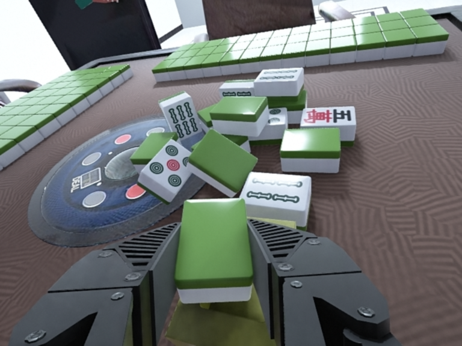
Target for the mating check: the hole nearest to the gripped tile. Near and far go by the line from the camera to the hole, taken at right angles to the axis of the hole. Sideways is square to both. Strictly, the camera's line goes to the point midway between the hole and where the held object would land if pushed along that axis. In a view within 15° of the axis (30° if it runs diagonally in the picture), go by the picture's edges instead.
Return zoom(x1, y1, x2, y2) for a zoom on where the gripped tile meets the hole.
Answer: zoom(110, 146, 310, 346)
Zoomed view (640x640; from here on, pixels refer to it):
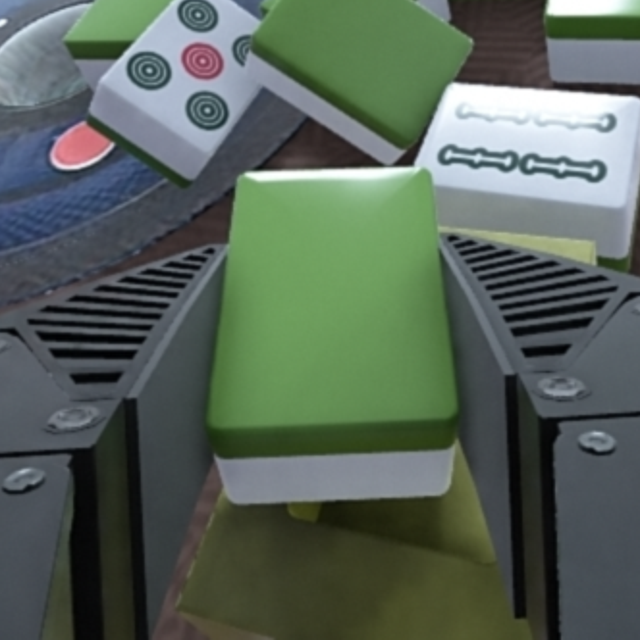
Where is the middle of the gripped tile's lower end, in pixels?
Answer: (339, 360)
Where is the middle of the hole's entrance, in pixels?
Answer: (424, 391)
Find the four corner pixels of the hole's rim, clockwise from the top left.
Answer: (369, 264), (545, 284), (500, 566), (283, 514)
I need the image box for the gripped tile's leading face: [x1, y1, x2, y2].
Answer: [225, 247, 451, 508]
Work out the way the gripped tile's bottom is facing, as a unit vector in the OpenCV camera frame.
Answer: [0.00, 0.76, 0.65]
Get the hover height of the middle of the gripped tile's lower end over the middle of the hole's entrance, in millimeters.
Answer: 7.0 mm
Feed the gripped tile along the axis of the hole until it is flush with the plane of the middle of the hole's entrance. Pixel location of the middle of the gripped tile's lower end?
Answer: (348, 379)
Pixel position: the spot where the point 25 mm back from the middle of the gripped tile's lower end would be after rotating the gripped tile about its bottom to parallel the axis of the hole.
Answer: (301, 281)
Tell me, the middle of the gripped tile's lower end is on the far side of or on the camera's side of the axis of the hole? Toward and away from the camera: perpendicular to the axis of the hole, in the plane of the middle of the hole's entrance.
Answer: Far side
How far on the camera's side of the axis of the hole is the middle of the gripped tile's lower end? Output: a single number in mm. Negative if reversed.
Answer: -8.7
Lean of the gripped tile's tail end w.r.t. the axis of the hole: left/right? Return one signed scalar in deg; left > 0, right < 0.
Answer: -11
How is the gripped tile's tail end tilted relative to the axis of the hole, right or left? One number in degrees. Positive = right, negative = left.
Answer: 11
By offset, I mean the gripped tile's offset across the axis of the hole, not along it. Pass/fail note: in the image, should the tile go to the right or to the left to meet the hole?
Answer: To the right
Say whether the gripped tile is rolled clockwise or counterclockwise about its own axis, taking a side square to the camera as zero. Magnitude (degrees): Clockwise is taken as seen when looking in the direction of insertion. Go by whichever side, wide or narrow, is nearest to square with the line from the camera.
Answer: Clockwise, 4 degrees
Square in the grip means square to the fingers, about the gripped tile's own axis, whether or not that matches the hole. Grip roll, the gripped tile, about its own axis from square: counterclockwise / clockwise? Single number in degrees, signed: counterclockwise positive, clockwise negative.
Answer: -1
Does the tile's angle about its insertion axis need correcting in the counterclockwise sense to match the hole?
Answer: No.
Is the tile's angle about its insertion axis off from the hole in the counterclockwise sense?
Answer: Yes.
